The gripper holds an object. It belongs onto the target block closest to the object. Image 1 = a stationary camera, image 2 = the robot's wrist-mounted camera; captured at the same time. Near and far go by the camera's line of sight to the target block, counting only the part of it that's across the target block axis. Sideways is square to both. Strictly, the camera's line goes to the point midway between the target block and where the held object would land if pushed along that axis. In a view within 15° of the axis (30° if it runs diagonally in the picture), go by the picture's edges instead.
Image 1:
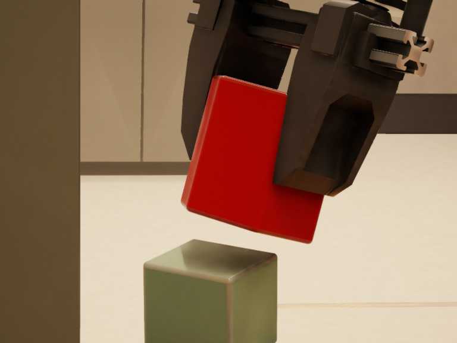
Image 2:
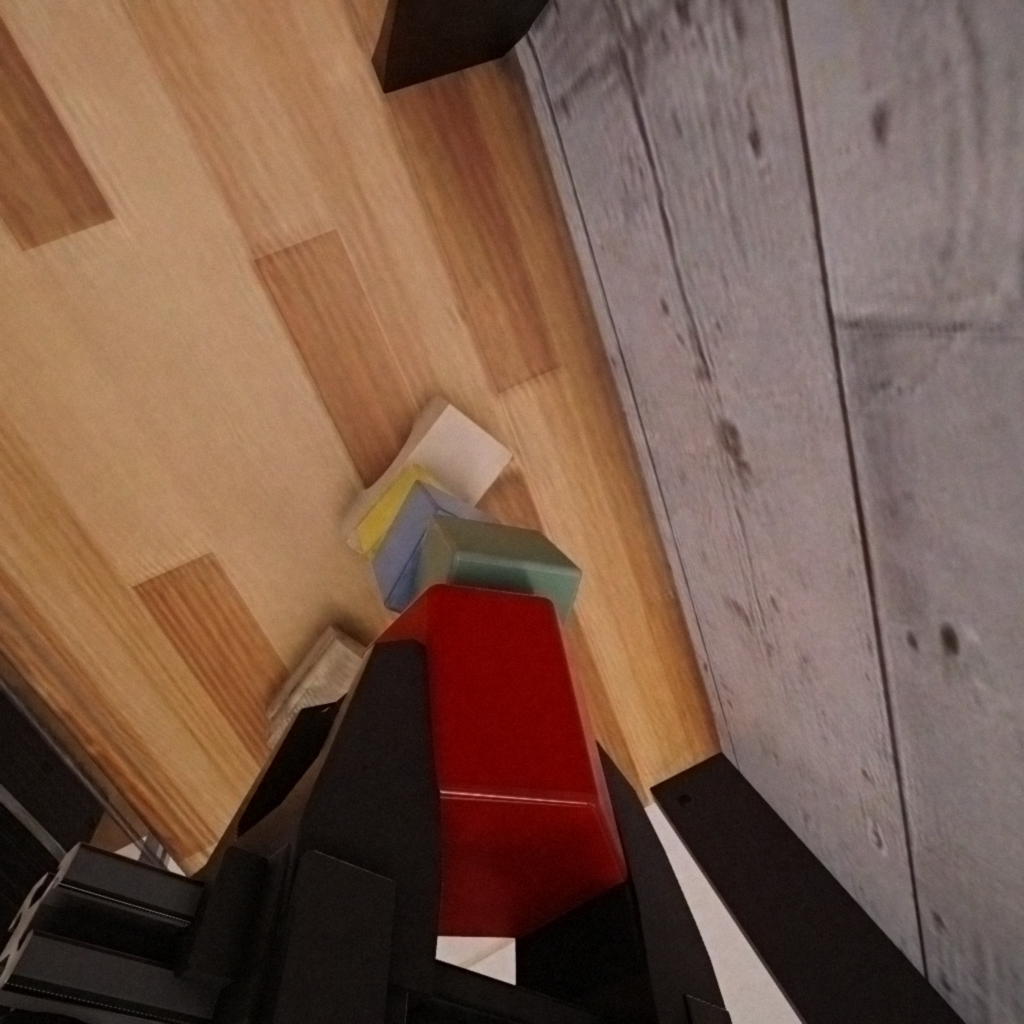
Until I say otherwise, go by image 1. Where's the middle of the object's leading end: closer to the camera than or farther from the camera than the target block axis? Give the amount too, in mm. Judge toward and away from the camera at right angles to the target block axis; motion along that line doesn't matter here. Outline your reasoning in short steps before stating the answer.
Image 1: leading end at [243, 224], target block at [211, 256]
Image 2: leading end at [474, 662], target block at [505, 625]
Let g be the gap along the axis, d the offset away from image 1's camera, and s the offset to the right in image 1
s ≈ 9.1 mm
In image 1 it looks 9.6 mm out along the axis: 0.95 g + 0.3 d = 9.6
In image 2 it looks 3.2 mm out along the axis: 0.52 g + 0.83 d - 0.17 s = 3.2
Solving: g = 10.3 mm, d = -0.8 mm
Answer: 0.8 mm closer
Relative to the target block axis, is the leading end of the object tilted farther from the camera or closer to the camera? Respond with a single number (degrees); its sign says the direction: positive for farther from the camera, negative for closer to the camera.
-12
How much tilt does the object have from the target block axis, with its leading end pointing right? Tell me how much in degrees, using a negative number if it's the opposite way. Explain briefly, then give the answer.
Leading end at [243, 224]
30 mm back along its center line: [272, 124]
If it were straight, that would be at [246, 122]
The difference has a component of 25.7 px right
At about 3.49 px/mm, that's 25.7 / 3.49 = 7.4 mm
Its rear end leans asin(7.4 / 30) = 14° that way, so its leading end points left
Answer: -14
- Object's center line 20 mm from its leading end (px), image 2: [477, 752]
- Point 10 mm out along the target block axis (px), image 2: [518, 648]
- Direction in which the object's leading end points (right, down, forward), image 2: [-0.07, -0.54, 0.84]
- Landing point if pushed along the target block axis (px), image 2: [464, 636]
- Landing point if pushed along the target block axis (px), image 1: [242, 258]
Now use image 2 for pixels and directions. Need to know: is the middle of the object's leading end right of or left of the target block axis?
Left
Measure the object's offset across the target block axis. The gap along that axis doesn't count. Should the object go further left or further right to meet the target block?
right
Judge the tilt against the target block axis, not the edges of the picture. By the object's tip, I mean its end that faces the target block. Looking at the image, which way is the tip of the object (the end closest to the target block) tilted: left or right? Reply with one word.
right
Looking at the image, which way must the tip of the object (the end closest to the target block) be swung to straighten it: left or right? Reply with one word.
left
